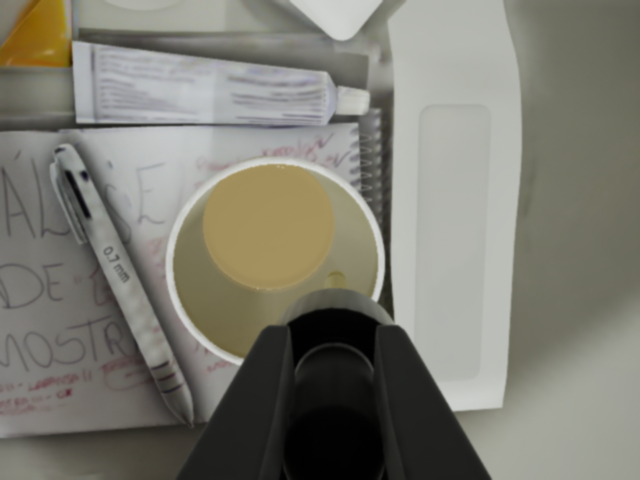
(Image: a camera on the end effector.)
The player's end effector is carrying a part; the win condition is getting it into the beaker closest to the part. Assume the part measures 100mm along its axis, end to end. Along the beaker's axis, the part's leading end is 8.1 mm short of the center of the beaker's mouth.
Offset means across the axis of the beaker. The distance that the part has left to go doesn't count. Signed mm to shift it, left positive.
16 mm
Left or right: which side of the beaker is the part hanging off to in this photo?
right
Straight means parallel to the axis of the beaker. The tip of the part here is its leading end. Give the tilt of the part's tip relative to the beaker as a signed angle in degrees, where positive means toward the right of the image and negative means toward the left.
+9°
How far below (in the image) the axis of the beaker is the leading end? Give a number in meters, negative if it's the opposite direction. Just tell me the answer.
+0.002
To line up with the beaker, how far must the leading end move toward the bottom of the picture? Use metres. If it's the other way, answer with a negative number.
-0.002
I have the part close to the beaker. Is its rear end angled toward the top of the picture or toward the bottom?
Top
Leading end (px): (335, 278)
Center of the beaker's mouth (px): (278, 268)
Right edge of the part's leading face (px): (345, 278)
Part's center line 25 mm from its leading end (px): (335, 299)
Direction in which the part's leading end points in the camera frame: [0.03, -0.14, 0.99]
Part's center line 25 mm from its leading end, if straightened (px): (351, 302)
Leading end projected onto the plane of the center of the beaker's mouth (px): (331, 271)
